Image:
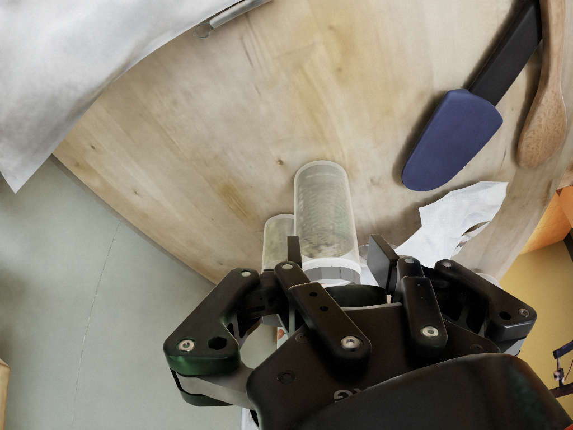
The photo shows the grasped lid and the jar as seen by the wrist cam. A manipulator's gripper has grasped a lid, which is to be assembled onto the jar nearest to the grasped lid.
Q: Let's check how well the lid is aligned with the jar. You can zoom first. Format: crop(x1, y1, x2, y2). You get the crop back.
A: crop(260, 150, 460, 350)
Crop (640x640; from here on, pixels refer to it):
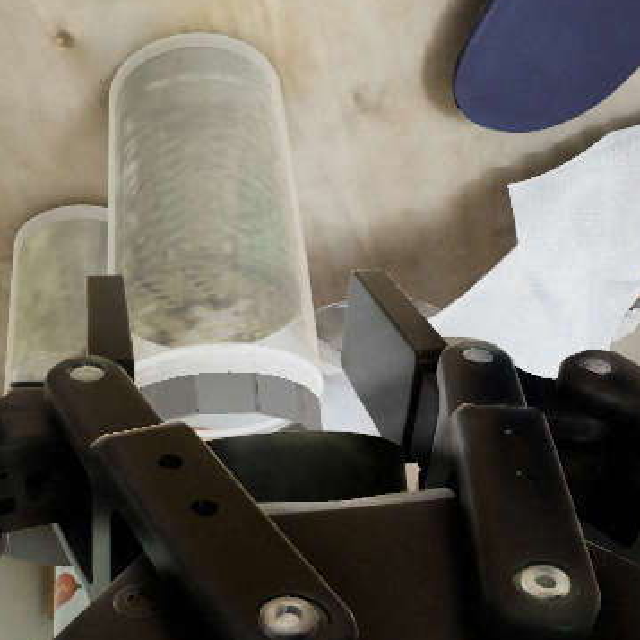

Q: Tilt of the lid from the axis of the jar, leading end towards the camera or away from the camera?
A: towards

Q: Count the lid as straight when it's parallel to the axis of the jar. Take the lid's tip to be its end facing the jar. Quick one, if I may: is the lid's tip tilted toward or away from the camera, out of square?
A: Toward

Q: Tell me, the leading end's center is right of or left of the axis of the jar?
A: right

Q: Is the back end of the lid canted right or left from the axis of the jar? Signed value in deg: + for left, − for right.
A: 0

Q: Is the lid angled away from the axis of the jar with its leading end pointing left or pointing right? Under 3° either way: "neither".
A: neither

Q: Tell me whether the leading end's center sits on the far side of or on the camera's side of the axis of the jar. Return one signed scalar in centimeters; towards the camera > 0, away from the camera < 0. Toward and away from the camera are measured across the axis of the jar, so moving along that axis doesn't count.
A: +2.85

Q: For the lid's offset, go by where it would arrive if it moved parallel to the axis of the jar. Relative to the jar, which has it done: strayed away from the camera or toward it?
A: toward
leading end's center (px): (258, 474)
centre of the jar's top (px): (216, 452)
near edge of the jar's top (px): (211, 411)
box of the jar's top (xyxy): [112, 411, 321, 486]
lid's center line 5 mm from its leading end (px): (260, 502)
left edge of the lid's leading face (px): (112, 485)
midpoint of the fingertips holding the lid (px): (233, 315)
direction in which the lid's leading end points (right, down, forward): [-0.01, -0.85, 0.53]
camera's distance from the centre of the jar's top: 18.8 cm
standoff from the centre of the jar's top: 1.54 cm
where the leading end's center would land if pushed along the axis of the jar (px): (251, 394)
